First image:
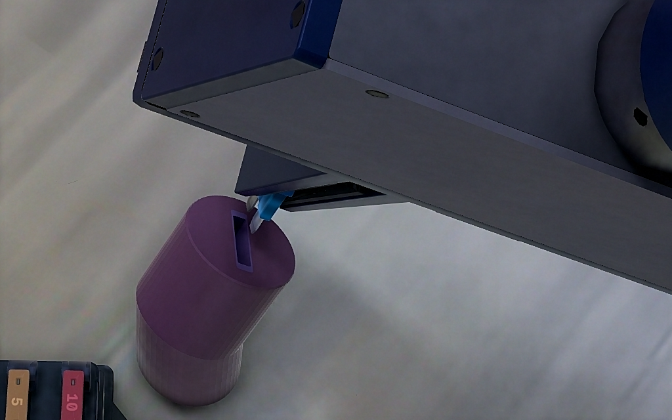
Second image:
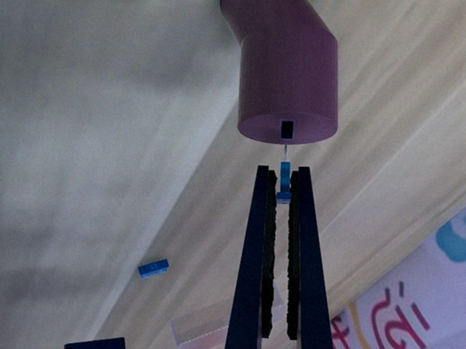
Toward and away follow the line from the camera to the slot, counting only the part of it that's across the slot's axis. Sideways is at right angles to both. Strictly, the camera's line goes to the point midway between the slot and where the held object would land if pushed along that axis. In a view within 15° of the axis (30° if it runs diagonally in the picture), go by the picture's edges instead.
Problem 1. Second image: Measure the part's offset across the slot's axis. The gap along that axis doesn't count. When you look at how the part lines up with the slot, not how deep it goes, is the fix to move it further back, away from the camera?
No
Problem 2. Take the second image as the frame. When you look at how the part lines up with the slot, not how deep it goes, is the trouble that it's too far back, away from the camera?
Yes
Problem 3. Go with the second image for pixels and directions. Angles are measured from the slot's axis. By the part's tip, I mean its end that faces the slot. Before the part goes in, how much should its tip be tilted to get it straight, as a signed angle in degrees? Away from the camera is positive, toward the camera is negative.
+5°
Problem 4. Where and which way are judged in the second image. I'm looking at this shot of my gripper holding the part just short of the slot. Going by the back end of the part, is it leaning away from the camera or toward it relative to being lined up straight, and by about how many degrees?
Away from the camera, 5°
